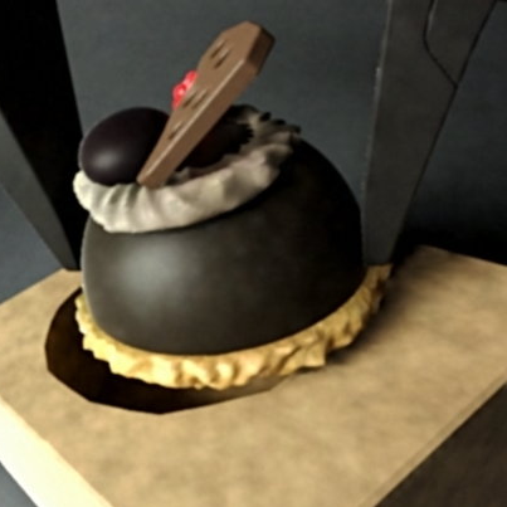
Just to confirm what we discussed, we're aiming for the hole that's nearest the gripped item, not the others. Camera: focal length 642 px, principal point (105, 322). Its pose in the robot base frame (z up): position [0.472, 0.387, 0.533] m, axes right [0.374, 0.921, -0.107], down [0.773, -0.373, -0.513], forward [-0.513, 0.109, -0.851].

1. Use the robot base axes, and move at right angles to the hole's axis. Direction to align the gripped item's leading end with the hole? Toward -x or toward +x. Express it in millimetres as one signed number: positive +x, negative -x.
-3.8

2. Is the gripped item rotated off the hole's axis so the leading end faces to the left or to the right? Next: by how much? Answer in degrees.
0 degrees

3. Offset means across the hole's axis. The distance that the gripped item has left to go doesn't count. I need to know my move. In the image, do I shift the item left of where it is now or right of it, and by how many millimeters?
Left of it, 9.2 mm

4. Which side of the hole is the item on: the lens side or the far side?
the lens side

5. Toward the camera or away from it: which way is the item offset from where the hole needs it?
Toward

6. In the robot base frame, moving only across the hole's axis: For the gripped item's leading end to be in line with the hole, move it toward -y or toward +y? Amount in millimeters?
8.3 mm -y

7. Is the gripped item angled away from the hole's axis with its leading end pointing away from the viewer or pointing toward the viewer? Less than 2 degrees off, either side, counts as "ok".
ok

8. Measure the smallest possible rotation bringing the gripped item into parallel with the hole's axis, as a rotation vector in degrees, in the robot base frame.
[0, 0, 0]

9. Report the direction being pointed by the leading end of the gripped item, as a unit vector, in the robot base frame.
[0.43, 0.01, -0.90]

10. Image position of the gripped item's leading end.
(227, 294)

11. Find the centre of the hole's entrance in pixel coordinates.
(186, 309)

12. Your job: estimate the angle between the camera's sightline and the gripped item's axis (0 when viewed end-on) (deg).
56

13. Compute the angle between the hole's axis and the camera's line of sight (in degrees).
56

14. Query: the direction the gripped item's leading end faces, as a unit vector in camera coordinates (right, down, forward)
[0.26, 0.79, 0.55]
